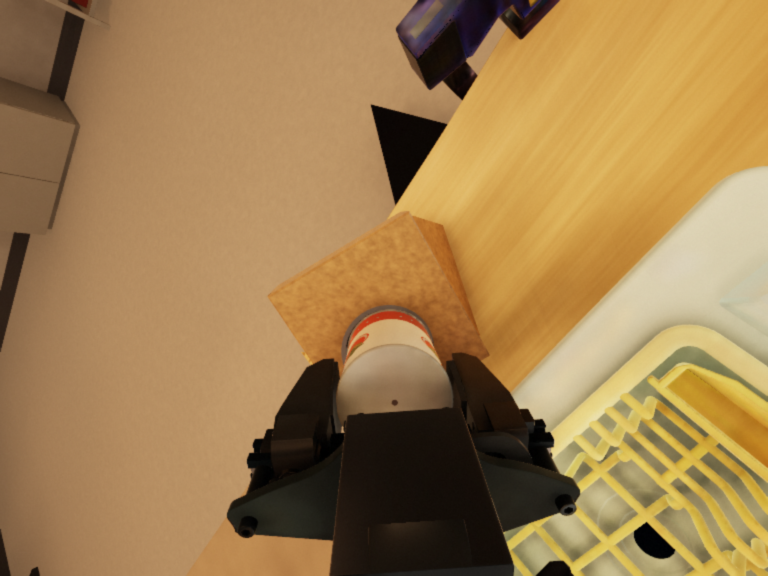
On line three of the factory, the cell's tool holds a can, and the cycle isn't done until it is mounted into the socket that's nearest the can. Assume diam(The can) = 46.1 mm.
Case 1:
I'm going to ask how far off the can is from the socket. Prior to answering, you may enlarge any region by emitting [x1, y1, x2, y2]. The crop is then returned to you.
[290, 270, 490, 470]
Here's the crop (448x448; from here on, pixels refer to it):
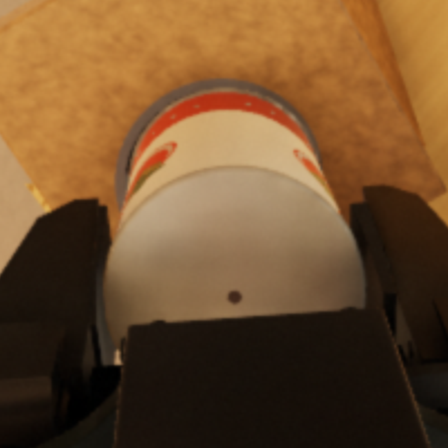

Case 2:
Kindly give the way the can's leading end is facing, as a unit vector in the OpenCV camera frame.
[-0.01, -0.18, 0.98]

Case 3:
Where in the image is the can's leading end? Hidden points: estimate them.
[224, 181]

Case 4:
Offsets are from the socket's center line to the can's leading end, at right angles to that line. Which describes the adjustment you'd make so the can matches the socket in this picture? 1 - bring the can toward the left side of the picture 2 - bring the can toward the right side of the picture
1

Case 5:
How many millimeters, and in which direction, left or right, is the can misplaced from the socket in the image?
1 mm, right

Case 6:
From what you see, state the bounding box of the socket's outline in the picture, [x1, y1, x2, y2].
[125, 88, 312, 268]

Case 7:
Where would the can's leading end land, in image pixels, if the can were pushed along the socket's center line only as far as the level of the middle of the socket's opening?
[220, 168]

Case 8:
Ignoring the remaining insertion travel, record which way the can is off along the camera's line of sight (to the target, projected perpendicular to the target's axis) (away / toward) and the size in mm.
Toward, 3 mm

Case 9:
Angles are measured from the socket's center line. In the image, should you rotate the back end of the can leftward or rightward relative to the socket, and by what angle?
Rightward, 4°

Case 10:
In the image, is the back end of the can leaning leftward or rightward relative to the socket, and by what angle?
Leftward, 4°

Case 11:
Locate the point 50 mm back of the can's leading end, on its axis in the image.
[232, 272]

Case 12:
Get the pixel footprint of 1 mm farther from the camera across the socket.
3.8

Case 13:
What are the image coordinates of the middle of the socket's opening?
[219, 180]

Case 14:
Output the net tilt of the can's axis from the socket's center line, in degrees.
5 degrees
